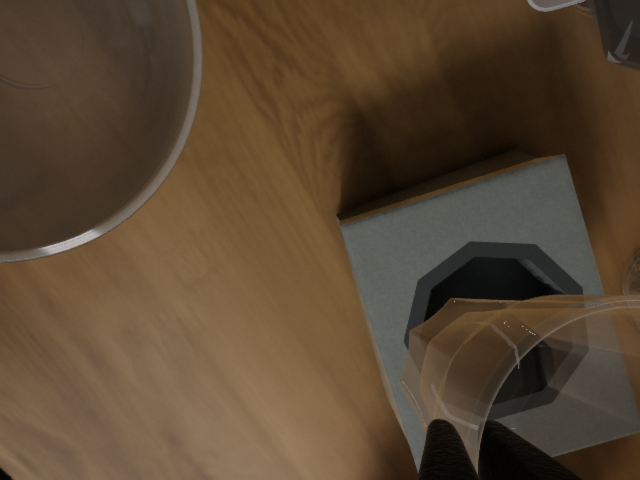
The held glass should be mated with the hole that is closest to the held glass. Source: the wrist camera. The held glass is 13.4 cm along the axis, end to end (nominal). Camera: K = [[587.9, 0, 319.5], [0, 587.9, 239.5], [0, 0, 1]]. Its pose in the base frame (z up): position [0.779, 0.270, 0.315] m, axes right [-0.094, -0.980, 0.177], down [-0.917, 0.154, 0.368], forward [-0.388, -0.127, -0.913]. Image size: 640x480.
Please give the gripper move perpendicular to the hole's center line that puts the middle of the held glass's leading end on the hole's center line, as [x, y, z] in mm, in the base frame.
[12.2, -17.5, -0.7]
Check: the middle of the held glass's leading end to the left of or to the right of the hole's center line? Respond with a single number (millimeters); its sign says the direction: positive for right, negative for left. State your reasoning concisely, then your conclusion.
Leading end at (472, 370), hole at (496, 330)
Gap along the axis ≈ 20.2 mm
Pushed straight in, it lands at (463, 358)
Its miss has a component of 32.3 px left
Scale that way ≈ 2.03 px/mm
Offset = 32.3 / 2.03 = 15.9 mm
Answer: -15.9
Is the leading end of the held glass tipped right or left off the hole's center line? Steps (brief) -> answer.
Leading end at (472, 370)
50 mm back along its center line: (512, 394)
If it were straight, that would be at (502, 411)
The difference has a component of 10.5 px right
At about 2.66 px/mm, that's 10.5 / 2.66 = 3.9 mm
Its tail end leans asin(3.9 / 50) = 4° that way, so its leading end points left
Answer: Left
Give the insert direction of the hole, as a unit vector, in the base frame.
[-0.31, -0.18, -0.94]
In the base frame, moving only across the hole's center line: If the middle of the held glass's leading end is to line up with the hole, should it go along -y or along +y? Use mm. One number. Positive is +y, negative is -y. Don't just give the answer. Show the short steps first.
Move right ≈ 15.9 mm, along [-0.08, -0.97, 0.21]
Move toward the bottom of the picture ≈ -14.3 mm, along [-0.95, 0.14, 0.28]
y: 15.9 × -0.97 + -14.3 × 0.14 = -17.4 mm
Answer: -17.4
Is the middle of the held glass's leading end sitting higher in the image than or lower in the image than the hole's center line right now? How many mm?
Lower, 14.3 mm
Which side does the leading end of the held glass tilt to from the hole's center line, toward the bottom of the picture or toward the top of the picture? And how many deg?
Down, 7 deg
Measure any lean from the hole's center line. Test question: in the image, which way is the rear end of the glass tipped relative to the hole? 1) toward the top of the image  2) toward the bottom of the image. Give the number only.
1
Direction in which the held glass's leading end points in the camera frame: [-0.04, 0.04, 1.00]
